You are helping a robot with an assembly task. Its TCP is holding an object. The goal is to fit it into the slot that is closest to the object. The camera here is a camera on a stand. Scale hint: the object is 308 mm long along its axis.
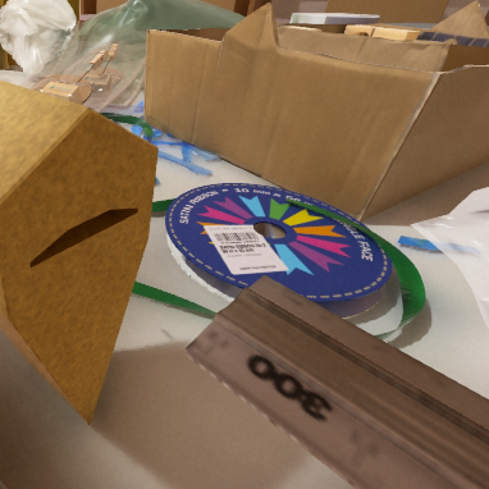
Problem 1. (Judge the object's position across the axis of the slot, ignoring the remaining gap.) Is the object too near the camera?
No
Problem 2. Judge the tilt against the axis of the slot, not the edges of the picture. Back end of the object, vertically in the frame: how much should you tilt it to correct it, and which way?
3°, up
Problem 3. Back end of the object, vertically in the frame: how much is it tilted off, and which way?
3°, down
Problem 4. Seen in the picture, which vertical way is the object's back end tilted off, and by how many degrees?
Down, 3°
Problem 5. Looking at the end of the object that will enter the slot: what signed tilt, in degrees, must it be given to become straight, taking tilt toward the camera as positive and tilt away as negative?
-2°
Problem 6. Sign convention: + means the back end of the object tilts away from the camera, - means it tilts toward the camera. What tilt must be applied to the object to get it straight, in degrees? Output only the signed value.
-2
